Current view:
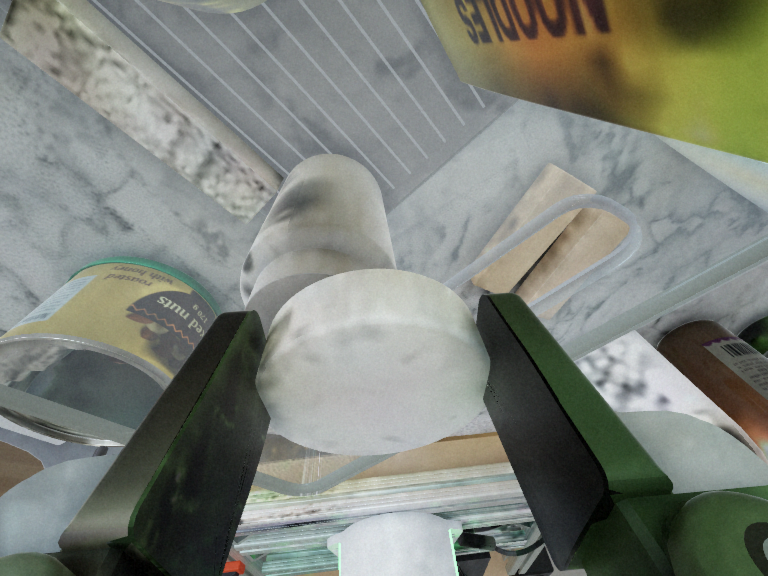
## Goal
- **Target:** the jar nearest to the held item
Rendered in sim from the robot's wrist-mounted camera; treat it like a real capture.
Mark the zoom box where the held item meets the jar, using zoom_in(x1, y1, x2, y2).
zoom_in(80, 40, 510, 470)
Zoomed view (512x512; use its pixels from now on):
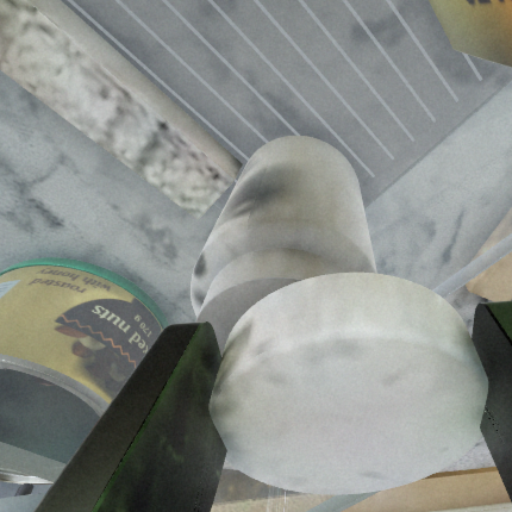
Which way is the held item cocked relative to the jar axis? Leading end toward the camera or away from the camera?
Toward
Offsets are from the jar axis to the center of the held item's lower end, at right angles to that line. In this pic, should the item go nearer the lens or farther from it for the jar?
Farther
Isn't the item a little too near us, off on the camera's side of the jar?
Yes
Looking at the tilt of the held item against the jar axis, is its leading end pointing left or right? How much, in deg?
0.0 degrees
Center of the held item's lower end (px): (349, 369)
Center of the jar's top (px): (282, 348)
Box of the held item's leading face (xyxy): [224, 271, 470, 435]
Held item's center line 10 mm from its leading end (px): (352, 414)
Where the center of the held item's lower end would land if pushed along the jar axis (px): (345, 315)
